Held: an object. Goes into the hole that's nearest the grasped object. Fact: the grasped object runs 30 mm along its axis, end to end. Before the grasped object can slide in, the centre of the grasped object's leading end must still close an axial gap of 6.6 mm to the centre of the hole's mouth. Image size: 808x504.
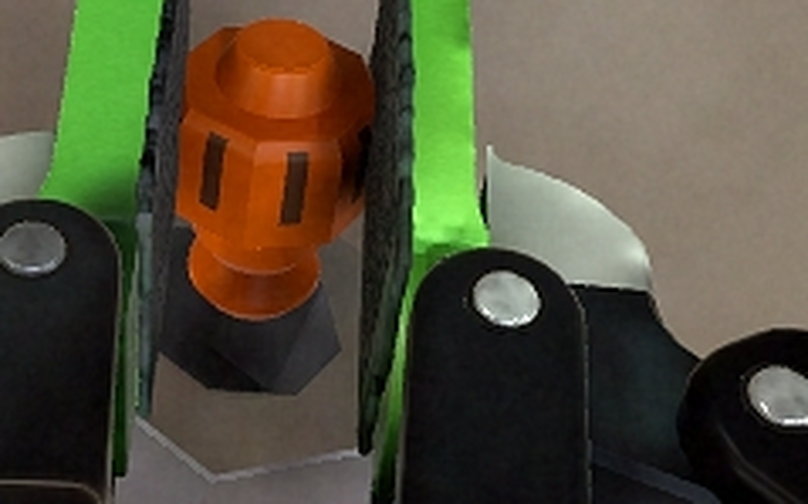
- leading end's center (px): (251, 286)
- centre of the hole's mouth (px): (233, 308)
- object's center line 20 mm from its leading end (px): (271, 130)
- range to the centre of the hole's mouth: 18.1 cm
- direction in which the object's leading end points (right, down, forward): [-0.10, 0.80, 0.59]
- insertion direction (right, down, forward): [-0.32, 0.75, 0.58]
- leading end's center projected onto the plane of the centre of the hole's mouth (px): (231, 330)
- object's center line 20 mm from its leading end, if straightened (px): (318, 140)
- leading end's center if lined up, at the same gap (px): (252, 264)
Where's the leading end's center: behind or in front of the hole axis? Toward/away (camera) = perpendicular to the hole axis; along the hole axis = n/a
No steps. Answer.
in front
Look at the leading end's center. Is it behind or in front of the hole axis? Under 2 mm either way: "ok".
in front
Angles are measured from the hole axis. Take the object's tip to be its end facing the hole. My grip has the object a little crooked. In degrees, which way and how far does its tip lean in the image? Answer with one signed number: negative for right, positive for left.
-12°
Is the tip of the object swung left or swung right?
It's swung right.
